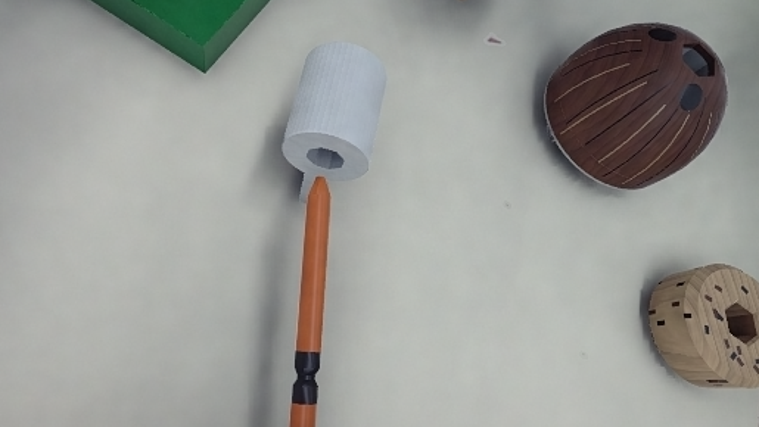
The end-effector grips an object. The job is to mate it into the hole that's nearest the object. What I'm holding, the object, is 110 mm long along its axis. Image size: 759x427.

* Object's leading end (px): (320, 177)
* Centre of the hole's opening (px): (325, 158)
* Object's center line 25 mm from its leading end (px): (314, 263)
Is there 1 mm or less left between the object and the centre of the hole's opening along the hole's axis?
No
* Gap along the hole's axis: 9.9 mm
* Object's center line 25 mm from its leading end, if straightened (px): (300, 259)
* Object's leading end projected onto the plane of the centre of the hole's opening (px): (327, 148)
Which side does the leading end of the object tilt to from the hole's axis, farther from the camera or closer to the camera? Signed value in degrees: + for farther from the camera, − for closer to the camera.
-6
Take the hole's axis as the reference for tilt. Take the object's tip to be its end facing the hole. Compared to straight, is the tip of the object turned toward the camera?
Yes
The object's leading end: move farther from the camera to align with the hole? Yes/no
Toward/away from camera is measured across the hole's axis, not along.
Yes
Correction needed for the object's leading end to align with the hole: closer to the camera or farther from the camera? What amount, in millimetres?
6.4 mm farther
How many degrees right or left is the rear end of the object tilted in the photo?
9° right.
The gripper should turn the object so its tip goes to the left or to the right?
So the tip goes to the right.
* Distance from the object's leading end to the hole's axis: 6.4 mm
